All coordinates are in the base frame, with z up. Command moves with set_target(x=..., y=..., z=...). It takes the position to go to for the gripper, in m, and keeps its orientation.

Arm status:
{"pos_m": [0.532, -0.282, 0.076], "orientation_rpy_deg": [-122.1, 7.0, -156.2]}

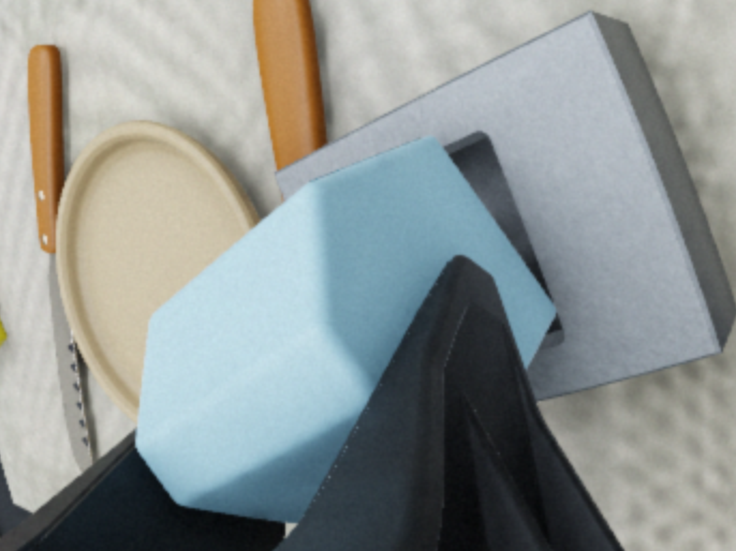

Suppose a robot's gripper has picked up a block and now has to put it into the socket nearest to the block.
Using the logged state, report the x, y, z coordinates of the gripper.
[0.532, -0.282, 0.076]
